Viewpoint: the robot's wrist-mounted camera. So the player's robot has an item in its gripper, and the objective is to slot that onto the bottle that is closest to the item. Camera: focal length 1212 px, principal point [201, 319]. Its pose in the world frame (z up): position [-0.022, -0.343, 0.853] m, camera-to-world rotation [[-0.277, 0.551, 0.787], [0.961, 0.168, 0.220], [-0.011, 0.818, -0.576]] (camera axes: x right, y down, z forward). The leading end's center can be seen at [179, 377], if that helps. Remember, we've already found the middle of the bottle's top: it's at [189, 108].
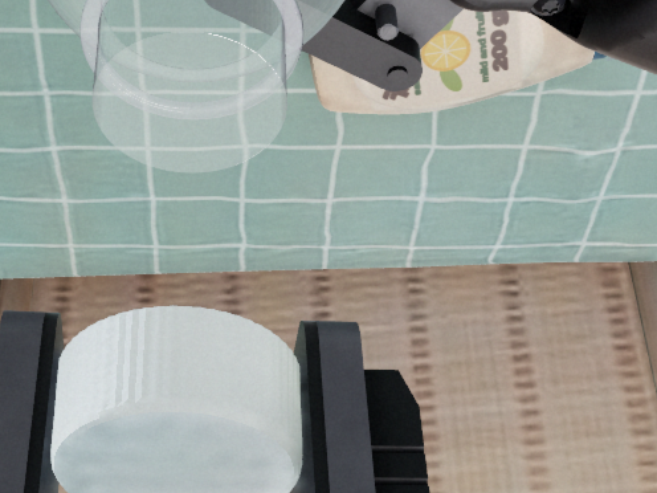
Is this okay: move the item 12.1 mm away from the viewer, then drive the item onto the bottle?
No. That move goes the wrong way. Move the item 12.1 mm toward the viewer. Then guide it straight on.

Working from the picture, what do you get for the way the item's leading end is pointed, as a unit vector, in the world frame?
[0.02, 0.01, -1.00]

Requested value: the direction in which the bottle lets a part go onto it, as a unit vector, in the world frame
[0.00, 0.00, -1.00]

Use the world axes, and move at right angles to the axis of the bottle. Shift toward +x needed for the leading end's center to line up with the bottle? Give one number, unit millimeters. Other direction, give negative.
-11.9

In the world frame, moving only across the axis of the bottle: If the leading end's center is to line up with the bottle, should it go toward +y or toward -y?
-y
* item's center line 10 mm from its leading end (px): [176, 446]
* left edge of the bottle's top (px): [90, 105]
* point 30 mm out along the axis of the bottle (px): [185, 288]
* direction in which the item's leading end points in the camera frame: [0.02, -0.80, 0.59]
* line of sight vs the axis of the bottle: 45°

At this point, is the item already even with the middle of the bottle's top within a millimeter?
no
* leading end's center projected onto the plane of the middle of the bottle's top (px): [184, 169]
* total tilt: 1°
